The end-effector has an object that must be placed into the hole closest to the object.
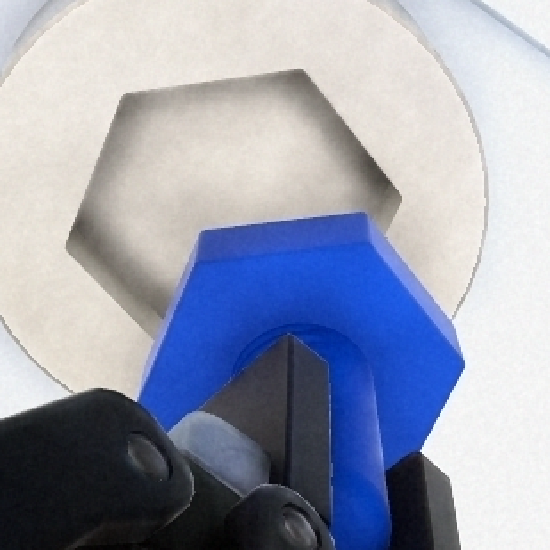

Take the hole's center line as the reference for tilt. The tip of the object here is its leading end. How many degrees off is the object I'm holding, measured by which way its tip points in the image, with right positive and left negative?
4°

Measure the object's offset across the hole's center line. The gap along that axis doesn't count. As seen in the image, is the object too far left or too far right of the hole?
Too far right

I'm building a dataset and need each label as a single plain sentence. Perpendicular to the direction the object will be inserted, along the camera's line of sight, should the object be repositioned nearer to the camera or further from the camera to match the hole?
It should be repositioned nearer to the camera.

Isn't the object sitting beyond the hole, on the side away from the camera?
Yes

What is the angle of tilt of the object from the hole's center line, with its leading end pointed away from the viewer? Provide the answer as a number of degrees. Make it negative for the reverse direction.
2

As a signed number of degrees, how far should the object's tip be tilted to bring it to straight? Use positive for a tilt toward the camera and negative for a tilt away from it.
+2°

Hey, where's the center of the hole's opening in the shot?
[235, 222]

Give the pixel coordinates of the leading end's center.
[300, 345]

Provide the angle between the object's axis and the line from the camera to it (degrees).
27

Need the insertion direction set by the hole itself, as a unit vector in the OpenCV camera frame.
[-0.15, -0.45, 0.88]

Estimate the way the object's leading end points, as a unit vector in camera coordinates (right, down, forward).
[-0.08, -0.43, 0.90]

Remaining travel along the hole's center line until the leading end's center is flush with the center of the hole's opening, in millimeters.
16 mm

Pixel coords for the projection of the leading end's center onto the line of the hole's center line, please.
[239, 262]

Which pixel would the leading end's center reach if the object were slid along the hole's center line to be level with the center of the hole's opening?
[293, 301]
